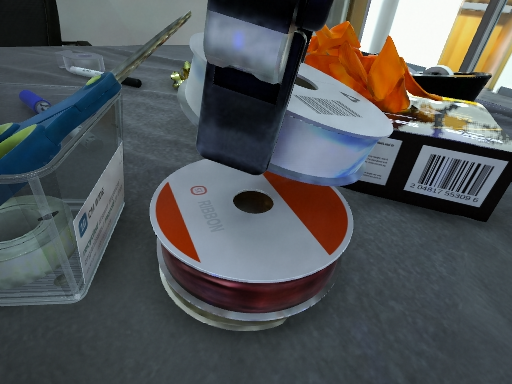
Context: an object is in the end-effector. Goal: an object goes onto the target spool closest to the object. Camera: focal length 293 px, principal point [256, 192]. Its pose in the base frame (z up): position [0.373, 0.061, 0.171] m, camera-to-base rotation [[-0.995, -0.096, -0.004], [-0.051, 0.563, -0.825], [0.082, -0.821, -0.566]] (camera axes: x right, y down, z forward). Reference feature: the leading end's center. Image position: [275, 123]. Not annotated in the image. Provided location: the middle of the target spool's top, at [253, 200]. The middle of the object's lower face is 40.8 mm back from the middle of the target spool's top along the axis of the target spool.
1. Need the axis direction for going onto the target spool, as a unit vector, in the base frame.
[0.00, 0.00, -1.00]

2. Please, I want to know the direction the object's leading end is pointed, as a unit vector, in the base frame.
[0.28, -0.01, -0.96]

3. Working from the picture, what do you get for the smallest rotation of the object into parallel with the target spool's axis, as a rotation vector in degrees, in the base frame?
[1, 16, 0]

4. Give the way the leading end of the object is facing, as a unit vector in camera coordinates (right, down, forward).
[-0.36, 0.75, 0.55]

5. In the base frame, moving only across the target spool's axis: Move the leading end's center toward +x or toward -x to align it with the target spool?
+x

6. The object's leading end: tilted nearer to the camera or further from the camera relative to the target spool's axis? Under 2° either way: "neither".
neither

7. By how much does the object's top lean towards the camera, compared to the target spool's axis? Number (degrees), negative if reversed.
0

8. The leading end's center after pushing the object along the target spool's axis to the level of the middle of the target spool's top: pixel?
[266, 200]

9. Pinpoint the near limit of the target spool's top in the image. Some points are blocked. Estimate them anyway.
[242, 280]

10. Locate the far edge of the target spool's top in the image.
[259, 154]

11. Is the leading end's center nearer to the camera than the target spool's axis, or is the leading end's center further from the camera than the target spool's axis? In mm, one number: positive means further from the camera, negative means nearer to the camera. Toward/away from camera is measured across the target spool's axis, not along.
1

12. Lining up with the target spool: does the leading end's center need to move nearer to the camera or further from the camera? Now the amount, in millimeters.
1 mm nearer

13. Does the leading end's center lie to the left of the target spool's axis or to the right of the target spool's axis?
right

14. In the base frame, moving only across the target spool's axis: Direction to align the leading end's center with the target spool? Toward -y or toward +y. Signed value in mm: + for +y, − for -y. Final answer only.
0

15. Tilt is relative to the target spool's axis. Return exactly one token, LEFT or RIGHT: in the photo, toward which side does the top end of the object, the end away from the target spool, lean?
RIGHT

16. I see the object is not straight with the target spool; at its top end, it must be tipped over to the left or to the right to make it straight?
It must be tipped to the left.
